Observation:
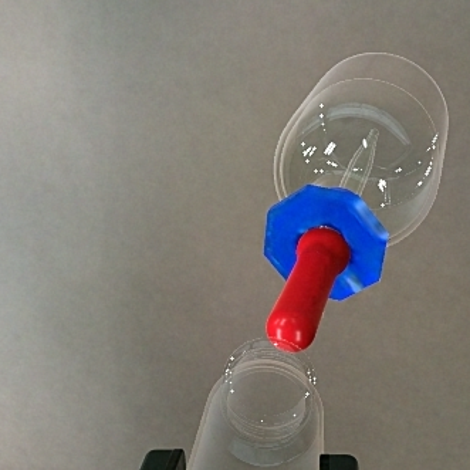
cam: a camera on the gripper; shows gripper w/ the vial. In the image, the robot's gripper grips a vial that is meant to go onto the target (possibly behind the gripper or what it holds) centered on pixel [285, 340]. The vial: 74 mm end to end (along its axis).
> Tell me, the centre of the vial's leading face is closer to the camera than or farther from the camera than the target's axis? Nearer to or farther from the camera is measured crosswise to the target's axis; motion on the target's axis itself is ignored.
Farther

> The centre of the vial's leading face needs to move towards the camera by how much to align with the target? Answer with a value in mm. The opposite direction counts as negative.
8.5

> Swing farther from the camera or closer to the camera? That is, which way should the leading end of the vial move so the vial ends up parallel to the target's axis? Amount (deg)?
Closer, 20 deg

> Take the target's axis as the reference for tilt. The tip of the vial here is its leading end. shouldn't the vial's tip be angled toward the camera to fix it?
yes

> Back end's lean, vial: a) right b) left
a

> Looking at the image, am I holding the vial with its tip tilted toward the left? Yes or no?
Yes

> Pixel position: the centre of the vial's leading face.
(269, 380)

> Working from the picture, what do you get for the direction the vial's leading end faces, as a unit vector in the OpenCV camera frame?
[0.02, -0.21, 0.98]

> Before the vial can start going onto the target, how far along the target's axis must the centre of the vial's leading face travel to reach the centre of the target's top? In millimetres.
6.0 mm

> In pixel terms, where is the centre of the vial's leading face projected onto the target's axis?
(279, 356)

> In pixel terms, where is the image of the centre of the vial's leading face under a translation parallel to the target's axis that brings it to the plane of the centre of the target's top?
(276, 364)
